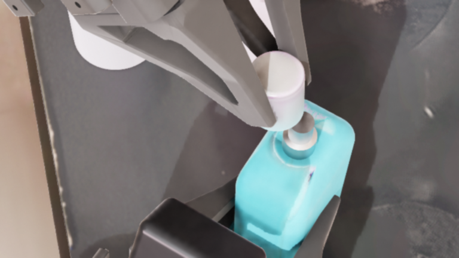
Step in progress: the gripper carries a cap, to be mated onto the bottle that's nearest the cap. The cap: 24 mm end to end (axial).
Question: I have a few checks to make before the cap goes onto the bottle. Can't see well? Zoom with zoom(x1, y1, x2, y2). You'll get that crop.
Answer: zoom(210, 30, 340, 160)
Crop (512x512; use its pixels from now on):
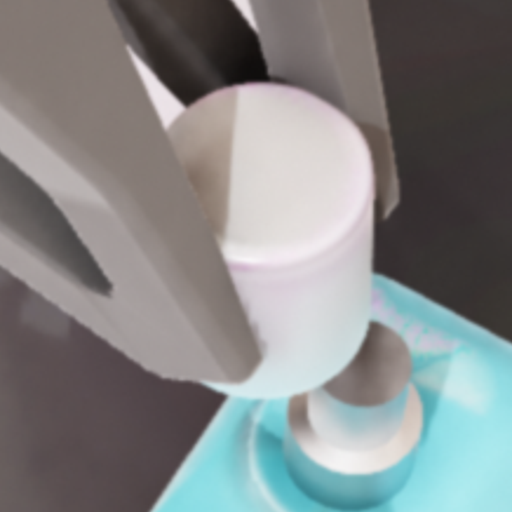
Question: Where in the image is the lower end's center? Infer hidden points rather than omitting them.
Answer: x=263, y=307
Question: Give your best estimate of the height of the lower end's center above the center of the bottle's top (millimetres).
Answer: 9
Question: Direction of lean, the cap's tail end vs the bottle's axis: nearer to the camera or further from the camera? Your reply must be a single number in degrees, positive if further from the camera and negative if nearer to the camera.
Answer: 4
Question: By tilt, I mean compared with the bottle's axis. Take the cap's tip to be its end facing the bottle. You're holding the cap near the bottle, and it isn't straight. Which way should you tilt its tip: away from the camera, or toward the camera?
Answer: away
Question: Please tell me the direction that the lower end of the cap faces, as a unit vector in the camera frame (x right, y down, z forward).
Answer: [0.04, 0.52, 0.86]
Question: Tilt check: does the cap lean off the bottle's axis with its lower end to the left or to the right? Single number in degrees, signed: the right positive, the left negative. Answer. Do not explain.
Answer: 3
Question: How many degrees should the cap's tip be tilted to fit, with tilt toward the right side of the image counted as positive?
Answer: -3°
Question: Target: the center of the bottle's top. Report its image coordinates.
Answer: x=362, y=363
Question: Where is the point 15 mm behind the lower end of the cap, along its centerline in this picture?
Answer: x=262, y=223
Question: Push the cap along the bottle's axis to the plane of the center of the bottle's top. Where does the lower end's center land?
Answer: x=259, y=348
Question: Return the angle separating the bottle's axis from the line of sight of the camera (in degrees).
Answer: 27
